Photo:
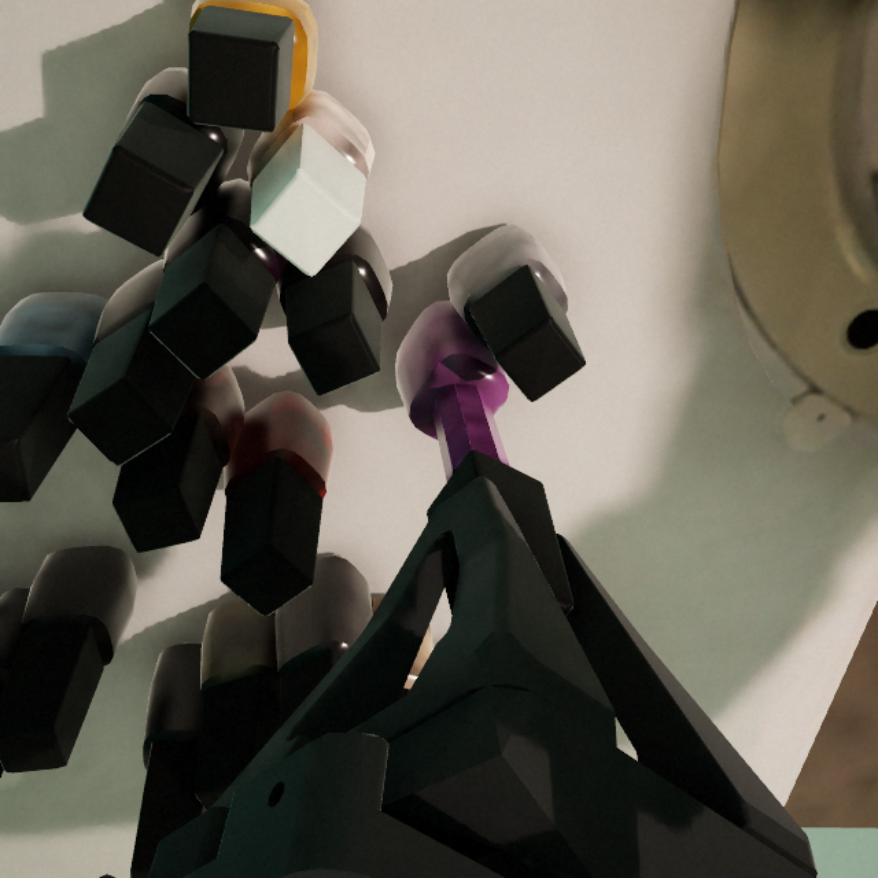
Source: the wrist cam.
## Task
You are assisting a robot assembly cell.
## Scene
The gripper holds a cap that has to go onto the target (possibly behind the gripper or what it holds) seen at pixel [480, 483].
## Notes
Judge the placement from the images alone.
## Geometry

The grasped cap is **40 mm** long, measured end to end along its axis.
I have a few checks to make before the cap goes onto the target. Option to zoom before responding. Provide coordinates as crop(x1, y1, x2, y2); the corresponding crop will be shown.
crop(390, 400, 580, 590)
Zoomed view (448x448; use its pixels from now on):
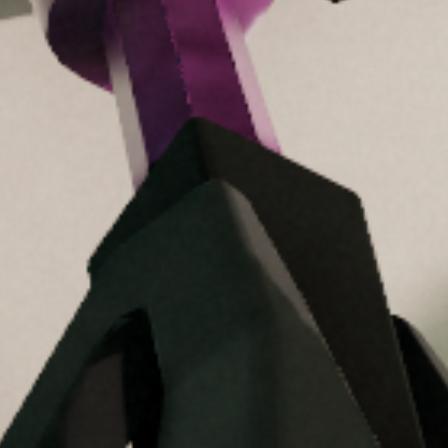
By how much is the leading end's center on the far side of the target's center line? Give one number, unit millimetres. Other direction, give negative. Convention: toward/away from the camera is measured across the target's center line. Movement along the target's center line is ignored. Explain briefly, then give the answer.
Leading end at (223, 233), target at (213, 196)
Gap along the axis ≈ 8.7 mm
Pushed straight on, it lands at (210, 183)
Its miss has a component of 12.9 px towards the camera
Scale that way ≈ 8.6 px/mm
Offset = 12.9 / 8.6 = 1.5 mm
Answer: -1.5
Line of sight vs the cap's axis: 35°
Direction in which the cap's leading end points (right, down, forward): [-0.10, -0.50, 0.86]
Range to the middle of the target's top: 20.6 cm
